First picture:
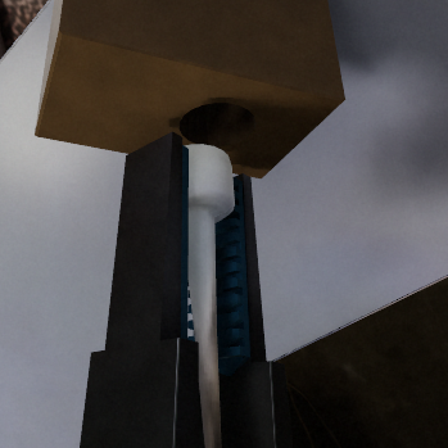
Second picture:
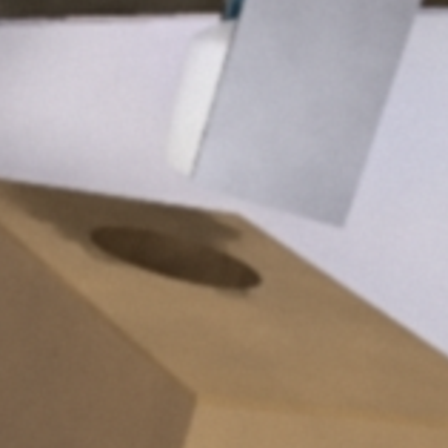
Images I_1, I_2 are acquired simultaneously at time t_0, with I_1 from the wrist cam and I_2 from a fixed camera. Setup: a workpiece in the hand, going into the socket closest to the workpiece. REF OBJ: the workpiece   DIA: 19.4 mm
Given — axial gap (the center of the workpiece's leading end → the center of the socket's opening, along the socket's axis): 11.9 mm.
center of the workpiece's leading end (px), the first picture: (194, 164)
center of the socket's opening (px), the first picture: (217, 126)
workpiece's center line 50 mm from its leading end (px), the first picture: (207, 355)
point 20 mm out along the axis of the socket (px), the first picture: (219, 190)
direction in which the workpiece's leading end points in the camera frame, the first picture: [-0.02, -0.87, 0.50]
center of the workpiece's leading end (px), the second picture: (248, 174)
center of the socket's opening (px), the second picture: (175, 257)
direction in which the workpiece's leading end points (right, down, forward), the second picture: [-0.18, 0.88, 0.44]
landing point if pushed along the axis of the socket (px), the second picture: (219, 276)
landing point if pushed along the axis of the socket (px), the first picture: (193, 127)
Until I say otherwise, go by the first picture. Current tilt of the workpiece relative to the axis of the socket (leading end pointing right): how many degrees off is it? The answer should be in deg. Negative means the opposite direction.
-2
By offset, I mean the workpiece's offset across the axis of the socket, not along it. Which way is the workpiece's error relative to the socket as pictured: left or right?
Left
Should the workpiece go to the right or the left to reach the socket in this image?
The right
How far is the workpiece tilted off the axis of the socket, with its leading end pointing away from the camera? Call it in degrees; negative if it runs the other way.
2
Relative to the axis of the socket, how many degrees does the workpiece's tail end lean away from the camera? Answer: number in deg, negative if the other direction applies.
-2
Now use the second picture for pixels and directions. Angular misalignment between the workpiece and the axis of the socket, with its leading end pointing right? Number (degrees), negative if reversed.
3
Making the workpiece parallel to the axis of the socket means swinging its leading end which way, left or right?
left
